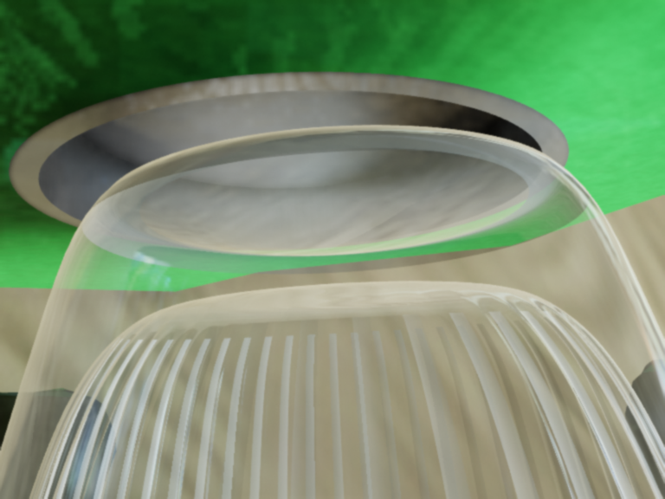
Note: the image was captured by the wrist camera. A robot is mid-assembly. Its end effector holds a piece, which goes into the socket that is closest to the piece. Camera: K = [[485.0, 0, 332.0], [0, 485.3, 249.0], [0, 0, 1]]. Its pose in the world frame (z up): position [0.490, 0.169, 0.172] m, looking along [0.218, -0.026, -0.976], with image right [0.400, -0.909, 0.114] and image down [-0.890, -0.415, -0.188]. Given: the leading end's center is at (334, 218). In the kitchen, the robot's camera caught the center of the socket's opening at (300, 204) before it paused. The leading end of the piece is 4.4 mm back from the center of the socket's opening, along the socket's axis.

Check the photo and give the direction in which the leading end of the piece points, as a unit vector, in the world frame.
[0.89, 0.45, -0.01]
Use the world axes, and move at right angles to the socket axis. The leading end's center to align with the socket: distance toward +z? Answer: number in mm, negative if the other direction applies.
-9
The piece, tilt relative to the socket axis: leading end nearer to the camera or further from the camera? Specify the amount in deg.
1 degree further
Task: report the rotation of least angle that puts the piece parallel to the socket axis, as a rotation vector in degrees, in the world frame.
[0, 0, 1]
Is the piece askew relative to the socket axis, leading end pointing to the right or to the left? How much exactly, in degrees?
1 degree right
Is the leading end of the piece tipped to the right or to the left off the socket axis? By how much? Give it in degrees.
1 degree right
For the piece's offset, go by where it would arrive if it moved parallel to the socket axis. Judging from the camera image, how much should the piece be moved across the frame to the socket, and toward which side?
4 mm toward the left
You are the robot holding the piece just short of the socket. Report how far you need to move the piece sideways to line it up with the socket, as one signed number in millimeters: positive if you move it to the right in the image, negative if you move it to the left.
-4 mm
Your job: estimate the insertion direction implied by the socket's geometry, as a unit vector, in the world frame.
[0.89, 0.46, 0.00]
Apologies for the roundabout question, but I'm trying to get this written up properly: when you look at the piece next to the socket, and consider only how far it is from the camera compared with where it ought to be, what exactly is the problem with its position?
It's too close to the camera
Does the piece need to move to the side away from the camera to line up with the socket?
Yes
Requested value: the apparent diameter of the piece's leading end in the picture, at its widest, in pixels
483
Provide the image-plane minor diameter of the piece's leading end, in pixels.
137
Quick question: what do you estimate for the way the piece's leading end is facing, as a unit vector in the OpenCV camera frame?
[-0.05, -0.98, 0.19]
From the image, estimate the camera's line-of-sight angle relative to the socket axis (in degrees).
74
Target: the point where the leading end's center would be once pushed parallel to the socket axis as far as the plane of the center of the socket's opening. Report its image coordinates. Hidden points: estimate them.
(332, 184)
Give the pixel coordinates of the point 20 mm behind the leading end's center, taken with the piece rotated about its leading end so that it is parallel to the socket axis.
(345, 380)
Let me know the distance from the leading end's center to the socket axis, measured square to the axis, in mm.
9
